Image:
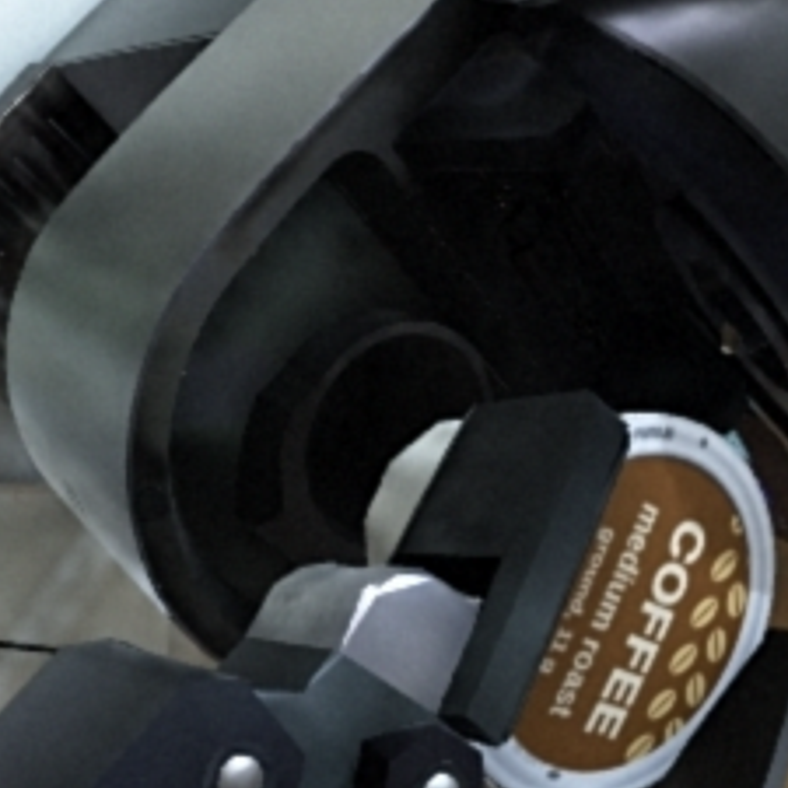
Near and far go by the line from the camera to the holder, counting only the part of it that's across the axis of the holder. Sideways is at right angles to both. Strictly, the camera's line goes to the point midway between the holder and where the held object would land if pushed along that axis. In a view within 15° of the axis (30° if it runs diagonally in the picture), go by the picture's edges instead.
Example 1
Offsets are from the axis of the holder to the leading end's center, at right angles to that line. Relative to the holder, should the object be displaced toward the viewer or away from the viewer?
Away from the viewer

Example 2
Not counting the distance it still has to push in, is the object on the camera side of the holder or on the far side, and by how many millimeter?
On the camera side, 15 mm.

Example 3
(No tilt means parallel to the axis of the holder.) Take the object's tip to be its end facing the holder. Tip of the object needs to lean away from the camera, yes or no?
No

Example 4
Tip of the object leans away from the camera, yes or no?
Yes

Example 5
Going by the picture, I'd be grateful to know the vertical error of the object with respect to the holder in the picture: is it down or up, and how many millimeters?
Down, 8 mm

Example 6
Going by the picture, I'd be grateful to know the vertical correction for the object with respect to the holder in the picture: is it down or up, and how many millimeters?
Up, 8 mm
